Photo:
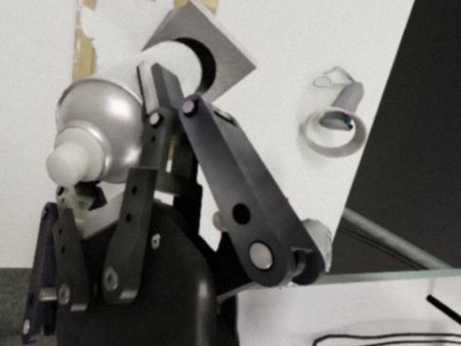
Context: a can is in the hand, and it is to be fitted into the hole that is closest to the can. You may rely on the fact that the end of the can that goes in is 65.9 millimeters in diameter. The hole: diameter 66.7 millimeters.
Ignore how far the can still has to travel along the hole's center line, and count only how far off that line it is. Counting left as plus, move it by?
-12.8 mm
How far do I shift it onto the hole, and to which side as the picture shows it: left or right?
12.8 mm to the right
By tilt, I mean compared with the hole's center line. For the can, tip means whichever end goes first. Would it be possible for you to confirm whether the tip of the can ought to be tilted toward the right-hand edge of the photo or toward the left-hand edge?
It ought to be tilted toward the right-hand edge.
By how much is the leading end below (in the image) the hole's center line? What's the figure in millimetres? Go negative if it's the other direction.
3.1
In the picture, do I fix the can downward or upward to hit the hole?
Fix it upward in the picture.
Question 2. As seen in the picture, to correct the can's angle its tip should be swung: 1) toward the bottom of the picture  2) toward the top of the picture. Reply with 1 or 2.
1
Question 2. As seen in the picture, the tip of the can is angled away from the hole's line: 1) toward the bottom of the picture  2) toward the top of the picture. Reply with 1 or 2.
2
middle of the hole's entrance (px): x=183, y=69
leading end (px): x=170, y=71
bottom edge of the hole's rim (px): x=182, y=98
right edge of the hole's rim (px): x=216, y=72
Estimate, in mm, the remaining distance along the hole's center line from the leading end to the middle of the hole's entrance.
Unclear at this size: about 0 to 26 mm. A closer look would help.
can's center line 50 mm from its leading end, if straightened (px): x=153, y=83
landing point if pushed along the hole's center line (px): x=171, y=70
